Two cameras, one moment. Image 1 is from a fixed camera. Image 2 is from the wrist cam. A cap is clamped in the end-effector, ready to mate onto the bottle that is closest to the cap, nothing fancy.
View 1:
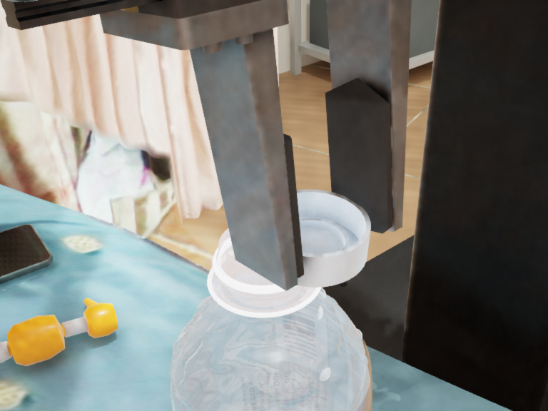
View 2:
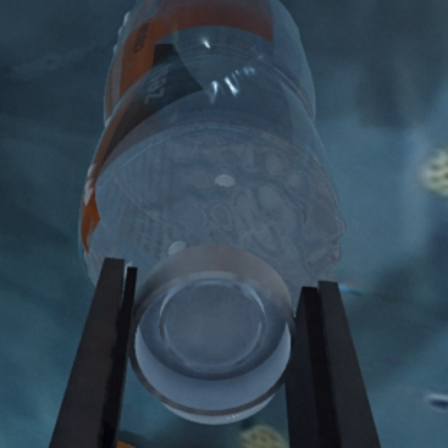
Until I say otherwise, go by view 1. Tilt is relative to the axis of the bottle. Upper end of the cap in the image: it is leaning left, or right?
right
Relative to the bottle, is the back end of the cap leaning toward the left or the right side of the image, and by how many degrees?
Toward the right side, 3 degrees
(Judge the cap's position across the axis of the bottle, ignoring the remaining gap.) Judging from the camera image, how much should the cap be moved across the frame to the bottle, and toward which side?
15.3 mm toward the left
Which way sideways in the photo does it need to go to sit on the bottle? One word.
left
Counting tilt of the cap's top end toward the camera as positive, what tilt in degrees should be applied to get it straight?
-3°
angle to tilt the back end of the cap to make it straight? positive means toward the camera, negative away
-3°
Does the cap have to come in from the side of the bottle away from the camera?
No
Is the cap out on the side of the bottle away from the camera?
No
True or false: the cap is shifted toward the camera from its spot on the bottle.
True
